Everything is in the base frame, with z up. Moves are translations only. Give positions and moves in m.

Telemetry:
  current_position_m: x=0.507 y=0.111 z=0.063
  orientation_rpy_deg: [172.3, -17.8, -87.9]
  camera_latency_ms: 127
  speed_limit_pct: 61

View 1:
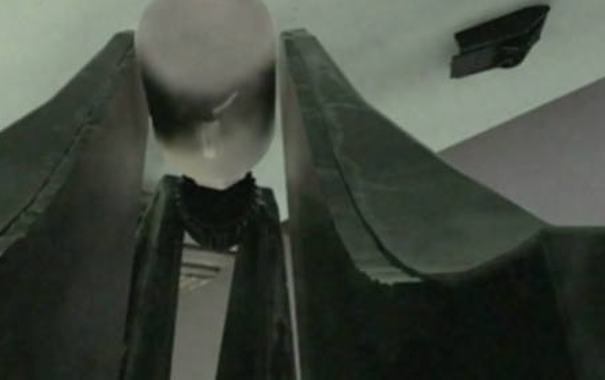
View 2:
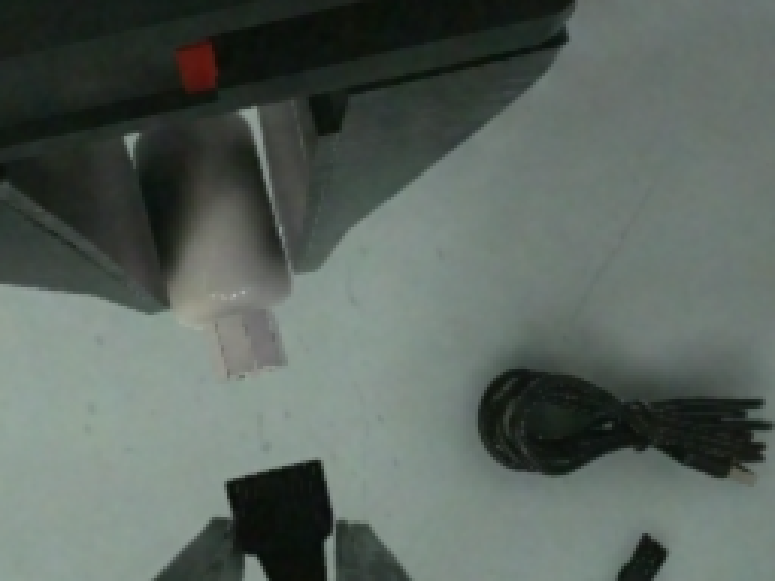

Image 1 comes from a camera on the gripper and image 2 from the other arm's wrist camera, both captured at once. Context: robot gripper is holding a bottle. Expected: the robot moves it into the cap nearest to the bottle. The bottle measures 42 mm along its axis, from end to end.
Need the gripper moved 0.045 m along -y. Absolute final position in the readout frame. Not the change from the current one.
x=0.507 y=0.066 z=0.063
